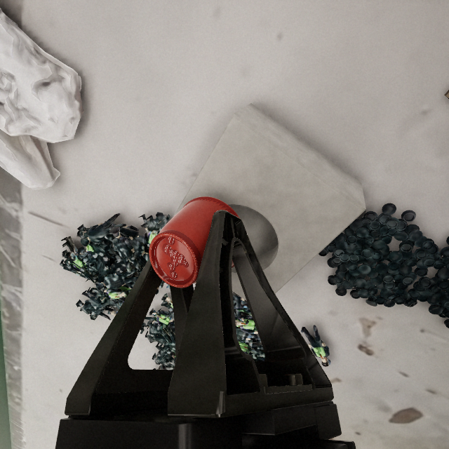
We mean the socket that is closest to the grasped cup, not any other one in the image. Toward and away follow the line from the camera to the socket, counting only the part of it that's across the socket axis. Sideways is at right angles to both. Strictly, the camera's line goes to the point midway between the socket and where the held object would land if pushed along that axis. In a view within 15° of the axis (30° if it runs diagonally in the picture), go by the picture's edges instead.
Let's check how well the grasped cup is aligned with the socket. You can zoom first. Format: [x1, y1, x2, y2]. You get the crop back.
[150, 120, 330, 300]
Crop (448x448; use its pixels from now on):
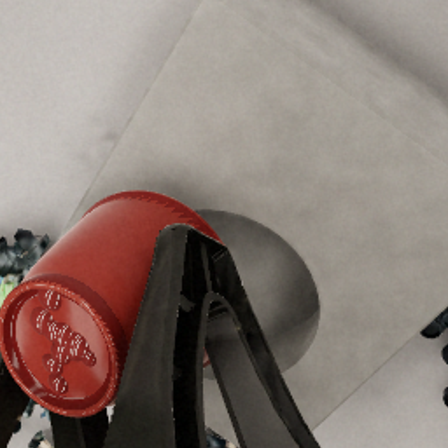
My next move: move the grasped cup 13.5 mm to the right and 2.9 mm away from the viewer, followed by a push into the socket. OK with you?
Not yet. Tilt the grasped cup's back end 12.2° to the right and 2.1° away from the viewer, pivoting on its leading end. Then make that move, and slide it straight in.
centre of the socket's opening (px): (218, 301)
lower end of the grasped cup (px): (151, 284)
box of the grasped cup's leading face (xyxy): [71, 189, 241, 372]
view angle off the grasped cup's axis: 37.5°
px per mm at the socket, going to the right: 4.7
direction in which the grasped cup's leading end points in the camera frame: [0.47, -0.32, 0.82]
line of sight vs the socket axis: 35.4°
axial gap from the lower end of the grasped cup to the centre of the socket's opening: 11.0 mm
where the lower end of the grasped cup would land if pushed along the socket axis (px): (169, 258)
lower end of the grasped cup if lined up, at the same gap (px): (203, 329)
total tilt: 12.4°
